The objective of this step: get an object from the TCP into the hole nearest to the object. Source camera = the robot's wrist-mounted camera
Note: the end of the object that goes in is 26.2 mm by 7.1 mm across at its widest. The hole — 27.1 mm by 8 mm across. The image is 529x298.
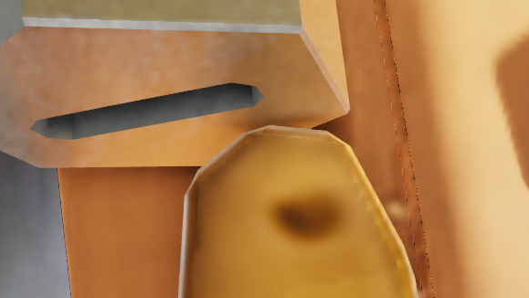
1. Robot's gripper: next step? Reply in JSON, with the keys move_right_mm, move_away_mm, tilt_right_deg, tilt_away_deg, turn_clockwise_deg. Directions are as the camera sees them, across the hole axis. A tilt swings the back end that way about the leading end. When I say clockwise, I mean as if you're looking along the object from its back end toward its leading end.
{"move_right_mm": -15.3, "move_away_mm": -7.5, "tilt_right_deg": -1, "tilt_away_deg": 0, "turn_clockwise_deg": -13}
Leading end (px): (276, 128)
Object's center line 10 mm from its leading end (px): (286, 208)
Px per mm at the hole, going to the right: 9.0
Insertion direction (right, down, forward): [-0.08, -0.93, 0.35]
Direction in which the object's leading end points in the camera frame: [-0.10, -0.93, 0.35]
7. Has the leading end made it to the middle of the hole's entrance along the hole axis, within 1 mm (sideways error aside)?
Yes
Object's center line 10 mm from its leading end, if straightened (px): (284, 208)
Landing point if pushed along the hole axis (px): (276, 126)
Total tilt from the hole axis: 1 degree
